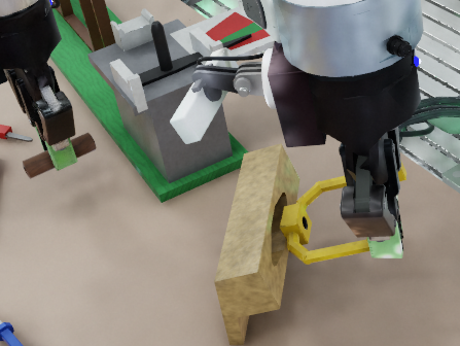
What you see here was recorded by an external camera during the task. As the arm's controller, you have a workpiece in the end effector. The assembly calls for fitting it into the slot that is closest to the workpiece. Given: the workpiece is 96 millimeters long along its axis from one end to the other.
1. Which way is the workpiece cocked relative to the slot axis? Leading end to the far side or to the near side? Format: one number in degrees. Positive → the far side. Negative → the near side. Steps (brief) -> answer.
If it were straight, the workpiece would be seen about 70° from end-on
It's seen about 68° from end-on
Its tail end leans 70 - 68 = 2° to the near side, so its leading end points to the far side
Answer: 2
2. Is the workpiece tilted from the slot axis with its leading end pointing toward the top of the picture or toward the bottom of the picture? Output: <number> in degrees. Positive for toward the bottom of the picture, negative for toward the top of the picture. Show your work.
Leading end at [286, 227]
50 mm back along its center line: [344, 214]
If it were straight, that would be at [344, 213]
The difference has a component of 1.2 px toward the bottom of the picture
At about 1.26 px/mm, that's 1.2 / 1.26 = 1.0 mm
Its tail end leans asin(1.0 / 50) = 1° that way, so its leading end points toward the top of the picture
Answer: -1
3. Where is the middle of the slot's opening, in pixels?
[279, 227]
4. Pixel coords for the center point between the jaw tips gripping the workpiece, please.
[387, 244]
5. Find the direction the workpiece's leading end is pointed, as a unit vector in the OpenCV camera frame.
[-0.88, 0.21, 0.42]
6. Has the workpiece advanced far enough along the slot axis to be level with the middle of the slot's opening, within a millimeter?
yes
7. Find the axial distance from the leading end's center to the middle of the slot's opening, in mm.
1.0
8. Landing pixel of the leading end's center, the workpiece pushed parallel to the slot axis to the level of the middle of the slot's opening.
[285, 227]
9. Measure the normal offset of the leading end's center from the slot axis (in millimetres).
15.0
